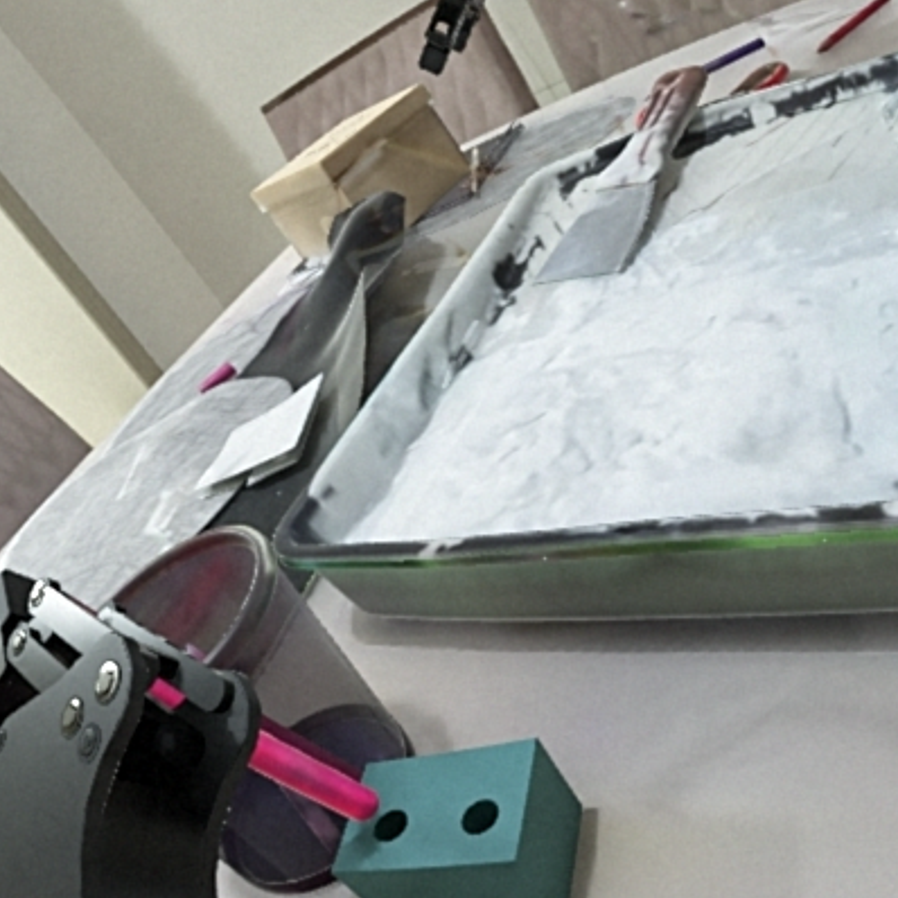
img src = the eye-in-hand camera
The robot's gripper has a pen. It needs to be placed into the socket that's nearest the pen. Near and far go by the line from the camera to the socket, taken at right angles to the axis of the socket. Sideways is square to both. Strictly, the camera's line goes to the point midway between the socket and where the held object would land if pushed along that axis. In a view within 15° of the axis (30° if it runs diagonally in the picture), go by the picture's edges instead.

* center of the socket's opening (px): (390, 825)
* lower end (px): (370, 808)
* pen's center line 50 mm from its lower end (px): (221, 731)
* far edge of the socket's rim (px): (381, 816)
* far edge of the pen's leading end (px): (364, 801)
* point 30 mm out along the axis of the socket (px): (334, 766)
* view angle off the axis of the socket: 45 degrees
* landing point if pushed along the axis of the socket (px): (383, 822)
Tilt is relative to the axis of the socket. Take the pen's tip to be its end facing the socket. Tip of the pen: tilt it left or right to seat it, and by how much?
Left by 16°
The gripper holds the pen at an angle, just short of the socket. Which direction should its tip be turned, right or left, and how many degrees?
Left, 16 degrees
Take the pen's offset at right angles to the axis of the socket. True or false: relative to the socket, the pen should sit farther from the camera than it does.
False
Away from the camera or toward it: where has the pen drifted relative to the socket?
Away from it
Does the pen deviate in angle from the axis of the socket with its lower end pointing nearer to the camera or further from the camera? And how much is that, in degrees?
nearer, 8 degrees
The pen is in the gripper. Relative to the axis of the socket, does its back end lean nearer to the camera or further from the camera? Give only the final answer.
further
